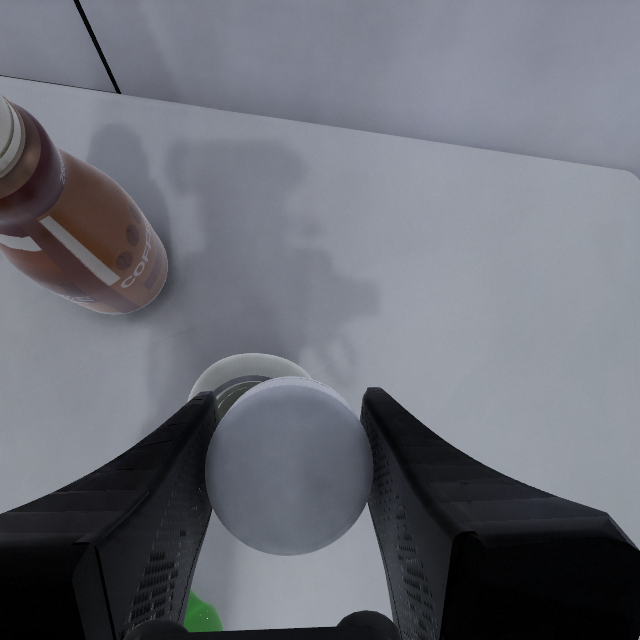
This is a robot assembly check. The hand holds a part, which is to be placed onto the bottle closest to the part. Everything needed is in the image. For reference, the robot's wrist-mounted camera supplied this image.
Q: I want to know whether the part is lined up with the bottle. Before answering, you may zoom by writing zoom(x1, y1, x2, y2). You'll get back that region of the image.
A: zoom(110, 320, 390, 600)
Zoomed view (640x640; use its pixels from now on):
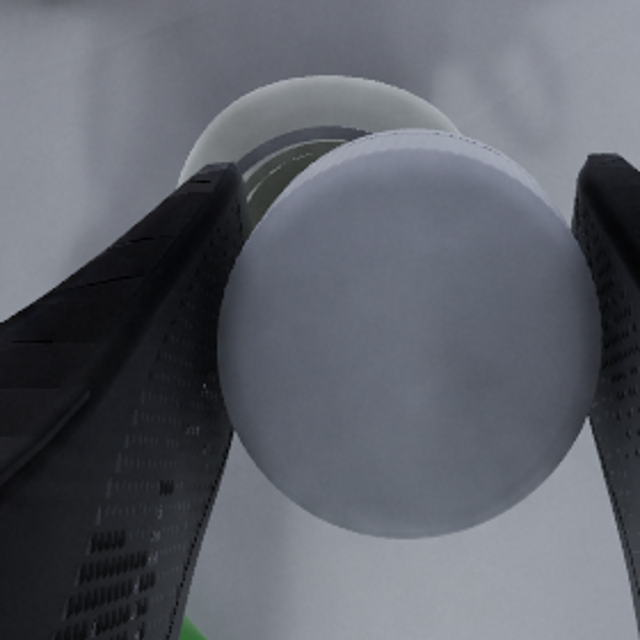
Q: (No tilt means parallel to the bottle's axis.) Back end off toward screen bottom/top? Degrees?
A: Toward screen bottom, 7.0°
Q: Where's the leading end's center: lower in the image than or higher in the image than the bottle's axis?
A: lower
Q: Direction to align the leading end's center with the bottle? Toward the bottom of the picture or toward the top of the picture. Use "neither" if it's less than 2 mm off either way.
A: up
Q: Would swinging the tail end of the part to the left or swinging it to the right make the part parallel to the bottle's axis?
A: right
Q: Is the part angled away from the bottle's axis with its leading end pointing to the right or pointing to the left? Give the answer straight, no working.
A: right
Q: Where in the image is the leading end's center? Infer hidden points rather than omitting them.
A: (414, 298)
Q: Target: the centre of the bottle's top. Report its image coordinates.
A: (326, 259)
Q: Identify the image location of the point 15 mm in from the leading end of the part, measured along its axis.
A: (411, 338)
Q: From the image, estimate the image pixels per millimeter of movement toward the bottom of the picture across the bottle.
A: 8.2
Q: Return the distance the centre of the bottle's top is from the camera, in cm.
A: 13.1 cm
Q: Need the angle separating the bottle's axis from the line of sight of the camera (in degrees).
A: 5.7°
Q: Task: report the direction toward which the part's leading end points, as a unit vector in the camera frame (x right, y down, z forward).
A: [-0.05, 0.03, 1.00]
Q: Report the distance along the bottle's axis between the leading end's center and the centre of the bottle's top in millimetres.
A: Can't tell exactly when looking along the axis: about 4 to 18 mm. A side view would settle it.
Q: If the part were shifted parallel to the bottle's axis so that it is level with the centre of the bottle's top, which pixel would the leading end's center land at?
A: (407, 285)
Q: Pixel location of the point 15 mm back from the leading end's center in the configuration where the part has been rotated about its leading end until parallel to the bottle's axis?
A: (424, 319)
